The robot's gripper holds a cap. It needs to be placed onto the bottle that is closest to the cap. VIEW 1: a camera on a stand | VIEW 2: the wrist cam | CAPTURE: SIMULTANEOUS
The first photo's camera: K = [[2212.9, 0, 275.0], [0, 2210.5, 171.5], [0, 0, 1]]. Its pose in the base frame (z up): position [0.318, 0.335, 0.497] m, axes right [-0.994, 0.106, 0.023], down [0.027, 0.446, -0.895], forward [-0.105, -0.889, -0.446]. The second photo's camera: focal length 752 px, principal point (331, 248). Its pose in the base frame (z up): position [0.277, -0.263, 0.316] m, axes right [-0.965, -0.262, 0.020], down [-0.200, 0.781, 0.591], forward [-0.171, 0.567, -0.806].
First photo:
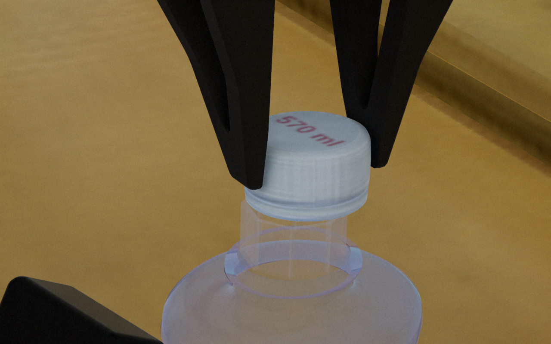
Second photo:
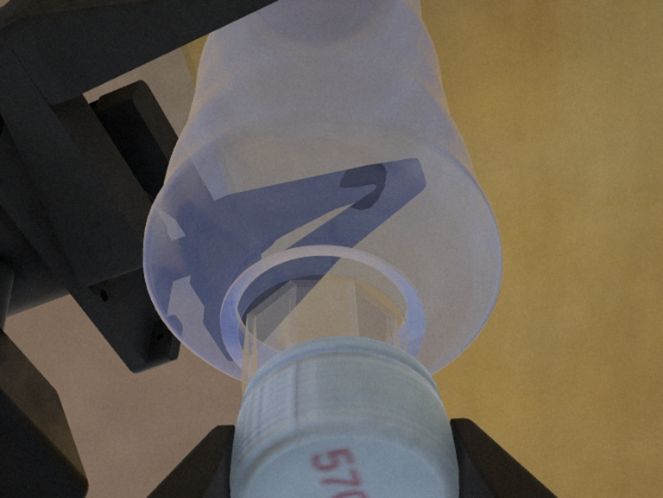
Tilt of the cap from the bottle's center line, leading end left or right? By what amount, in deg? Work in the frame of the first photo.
1.5° right
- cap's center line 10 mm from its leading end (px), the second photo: (343, 459)
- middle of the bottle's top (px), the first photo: (294, 204)
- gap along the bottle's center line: 1.9 mm
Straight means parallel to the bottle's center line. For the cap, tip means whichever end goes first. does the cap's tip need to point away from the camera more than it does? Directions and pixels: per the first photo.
yes
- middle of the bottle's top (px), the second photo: (322, 399)
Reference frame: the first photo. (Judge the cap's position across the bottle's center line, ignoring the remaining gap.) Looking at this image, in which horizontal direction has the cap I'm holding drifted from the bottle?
To the right.
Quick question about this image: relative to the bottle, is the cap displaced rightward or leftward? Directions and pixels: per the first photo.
It's displaced rightward.
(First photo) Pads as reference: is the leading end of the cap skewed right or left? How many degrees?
0.4° left
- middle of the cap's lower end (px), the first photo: (306, 197)
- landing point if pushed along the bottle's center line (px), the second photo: (340, 402)
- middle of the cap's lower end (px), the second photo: (341, 411)
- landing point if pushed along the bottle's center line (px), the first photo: (305, 203)
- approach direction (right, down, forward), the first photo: [-0.02, 0.89, 0.45]
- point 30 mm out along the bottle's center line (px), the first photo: (297, 100)
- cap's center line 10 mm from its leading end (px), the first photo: (306, 162)
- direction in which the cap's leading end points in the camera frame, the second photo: [-0.02, -0.54, 0.84]
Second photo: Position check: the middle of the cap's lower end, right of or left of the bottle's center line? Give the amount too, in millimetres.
2.9 mm right
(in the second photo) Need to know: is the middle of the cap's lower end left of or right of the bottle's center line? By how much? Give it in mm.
2.9 mm right
